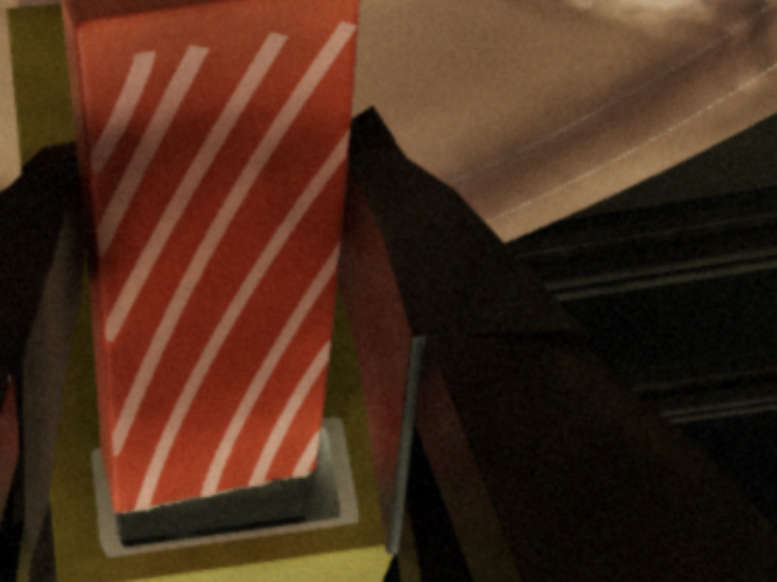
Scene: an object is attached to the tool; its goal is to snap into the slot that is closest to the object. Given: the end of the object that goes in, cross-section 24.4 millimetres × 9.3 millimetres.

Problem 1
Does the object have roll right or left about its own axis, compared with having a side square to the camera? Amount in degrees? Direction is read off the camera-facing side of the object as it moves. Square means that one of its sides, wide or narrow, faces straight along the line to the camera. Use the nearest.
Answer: right, 13 deg
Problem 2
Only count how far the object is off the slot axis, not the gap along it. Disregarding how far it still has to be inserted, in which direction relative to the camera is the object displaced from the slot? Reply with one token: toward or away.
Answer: away
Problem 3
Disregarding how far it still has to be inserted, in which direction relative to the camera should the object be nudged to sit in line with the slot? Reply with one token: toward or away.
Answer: toward
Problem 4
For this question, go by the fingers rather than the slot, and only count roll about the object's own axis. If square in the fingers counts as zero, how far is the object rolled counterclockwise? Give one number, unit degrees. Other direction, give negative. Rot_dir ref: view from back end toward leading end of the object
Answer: 12
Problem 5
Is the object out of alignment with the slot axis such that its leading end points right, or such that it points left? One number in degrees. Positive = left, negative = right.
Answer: -1
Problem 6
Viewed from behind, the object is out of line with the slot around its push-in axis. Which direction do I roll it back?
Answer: Clockwise
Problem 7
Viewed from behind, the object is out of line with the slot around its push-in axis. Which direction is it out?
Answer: Counterclockwise
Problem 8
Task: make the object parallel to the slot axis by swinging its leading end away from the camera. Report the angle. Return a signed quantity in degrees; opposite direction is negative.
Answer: 13
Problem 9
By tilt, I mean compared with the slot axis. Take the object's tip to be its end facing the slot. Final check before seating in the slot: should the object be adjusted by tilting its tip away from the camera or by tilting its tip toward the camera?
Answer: It should be adjusted by tilting its tip 13° away from the camera.
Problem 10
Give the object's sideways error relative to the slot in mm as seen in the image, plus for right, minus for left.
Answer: -2.1 mm
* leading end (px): x=208, y=464
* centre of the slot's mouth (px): x=224, y=485
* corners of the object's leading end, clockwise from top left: x=100, y=455, x=297, y=414, x=316, y=474, x=114, y=518
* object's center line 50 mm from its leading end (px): x=209, y=197
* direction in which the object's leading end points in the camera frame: [-0.05, 0.65, 0.76]
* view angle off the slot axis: 17 deg
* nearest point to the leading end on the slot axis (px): x=225, y=477
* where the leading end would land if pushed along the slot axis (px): x=208, y=472
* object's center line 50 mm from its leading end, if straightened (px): x=214, y=299
